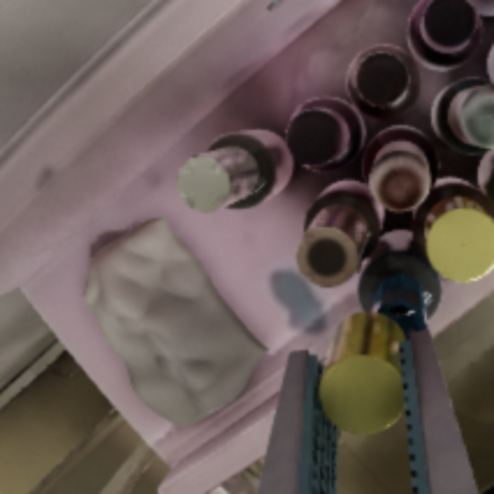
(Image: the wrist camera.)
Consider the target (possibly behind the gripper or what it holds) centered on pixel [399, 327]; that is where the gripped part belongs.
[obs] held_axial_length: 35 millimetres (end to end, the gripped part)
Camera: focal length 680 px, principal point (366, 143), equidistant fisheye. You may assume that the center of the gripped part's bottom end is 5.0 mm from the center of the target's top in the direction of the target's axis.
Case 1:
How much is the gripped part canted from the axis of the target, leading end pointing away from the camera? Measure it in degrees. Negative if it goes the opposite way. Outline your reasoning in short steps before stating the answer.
Leading end at (368, 346)
30 mm back along its center line: (363, 387)
If it were straight, that would be at (362, 389)
The difference has a component of 1.6 px towards the camera
At about 3.84 px/mm, that's 1.6 / 3.84 = 0.4 mm
Its tail end leans asin(0.4 / 30) = 1° that way, so its leading end points away from the camera
=> 1
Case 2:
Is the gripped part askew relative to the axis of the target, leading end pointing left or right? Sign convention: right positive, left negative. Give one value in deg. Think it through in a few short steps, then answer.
Leading end at (368, 346)
30 mm back along its center line: (363, 387)
If it were straight, that would be at (362, 389)
The difference has a component of 1.8 px right
At about 4.27 px/mm, that's 1.8 / 4.27 = 0.4 mm
Its tail end leans asin(0.4 / 30) = 1° that way, so its leading end points left
=> -1
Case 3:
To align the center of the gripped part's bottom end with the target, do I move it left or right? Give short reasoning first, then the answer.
Leading end at (368, 346), target at (399, 327)
Gap along the axis ≈ 5.0 mm
Pushed straight on, it lands at (369, 340)
Its miss has a component of 28.3 px left
Scale that way ≈ 3.54 px/mm
Offset = 28.3 / 3.54 = 8.0 mm
=> Right
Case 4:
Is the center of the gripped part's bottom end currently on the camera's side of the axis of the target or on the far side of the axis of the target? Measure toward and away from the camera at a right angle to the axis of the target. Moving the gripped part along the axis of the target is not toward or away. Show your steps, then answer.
Leading end at (368, 346), target at (399, 327)
Gap along the axis ≈ 5.0 mm
Pushed straight on, it lands at (369, 340)
Its miss has a component of 16.2 px away from the camera
Scale that way ≈ 3.31 px/mm
Offset = 16.2 / 3.31 = 4.9 mm
=> Far side
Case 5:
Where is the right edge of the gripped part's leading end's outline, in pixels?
(406, 349)
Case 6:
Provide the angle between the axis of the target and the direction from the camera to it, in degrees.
18
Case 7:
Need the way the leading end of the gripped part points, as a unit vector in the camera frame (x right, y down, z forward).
[0.04, -0.03, 1.00]
